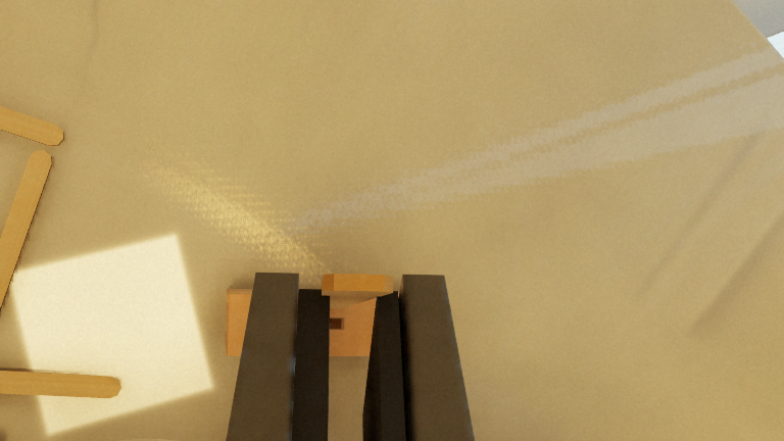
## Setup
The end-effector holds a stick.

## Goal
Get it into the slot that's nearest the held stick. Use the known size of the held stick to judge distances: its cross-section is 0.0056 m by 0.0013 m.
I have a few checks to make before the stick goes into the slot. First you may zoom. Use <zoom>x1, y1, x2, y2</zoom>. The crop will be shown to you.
<zoom>280, 250, 390, 360</zoom>
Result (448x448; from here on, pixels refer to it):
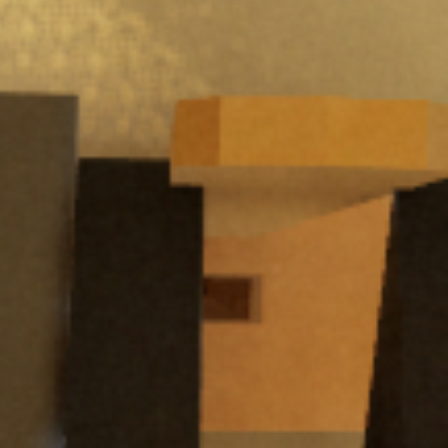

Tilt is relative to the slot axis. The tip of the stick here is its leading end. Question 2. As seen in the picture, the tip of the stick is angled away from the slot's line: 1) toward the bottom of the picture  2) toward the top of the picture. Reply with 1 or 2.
1

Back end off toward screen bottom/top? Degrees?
Toward screen top, 4°

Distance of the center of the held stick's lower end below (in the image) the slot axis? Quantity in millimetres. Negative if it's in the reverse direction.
-4.4

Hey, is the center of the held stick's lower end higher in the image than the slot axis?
Yes

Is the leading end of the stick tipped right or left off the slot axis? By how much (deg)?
Right, 7 degrees

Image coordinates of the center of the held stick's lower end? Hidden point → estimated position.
(202, 226)

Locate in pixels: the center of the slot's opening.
(194, 299)

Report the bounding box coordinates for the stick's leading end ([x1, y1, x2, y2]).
[164, 214, 241, 238]

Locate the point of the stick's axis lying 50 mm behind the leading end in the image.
(221, 211)

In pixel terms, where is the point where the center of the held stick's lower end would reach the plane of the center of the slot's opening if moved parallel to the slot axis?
(197, 224)

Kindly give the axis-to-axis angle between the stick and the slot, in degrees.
8 degrees
